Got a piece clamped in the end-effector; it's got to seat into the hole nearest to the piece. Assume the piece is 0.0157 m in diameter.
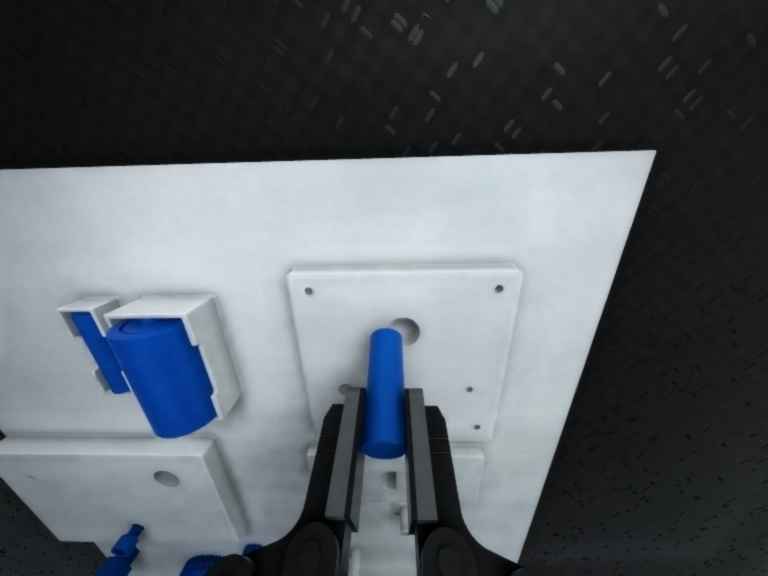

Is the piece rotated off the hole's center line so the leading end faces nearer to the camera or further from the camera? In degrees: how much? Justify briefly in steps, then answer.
If it were straight, the piece would be seen about 33° from end-on
It's seen about 50° from end-on
Its tail end leans 50 - 33 = 17° further from the camera, so its leading end points nearer to the camera
Final answer: nearer, 17°
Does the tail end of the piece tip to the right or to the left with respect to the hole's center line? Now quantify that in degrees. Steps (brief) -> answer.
Leading end at [386, 338]
30 mm back along its center line: [385, 397]
If it were straight, that would be at [384, 382]
The difference has a component of 0.2 px to the left
At about 2.57 px/mm, that's 0.2 / 2.57 = 0.1 mm
Its tail end leans asin(0.1 / 30) = 0° that way
Final answer: 0°
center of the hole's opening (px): [402, 333]
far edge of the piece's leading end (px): [386, 348]
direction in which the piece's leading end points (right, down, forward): [0.02, -0.62, 0.79]
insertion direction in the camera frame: [0.03, -0.37, 0.93]
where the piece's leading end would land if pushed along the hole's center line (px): [386, 332]
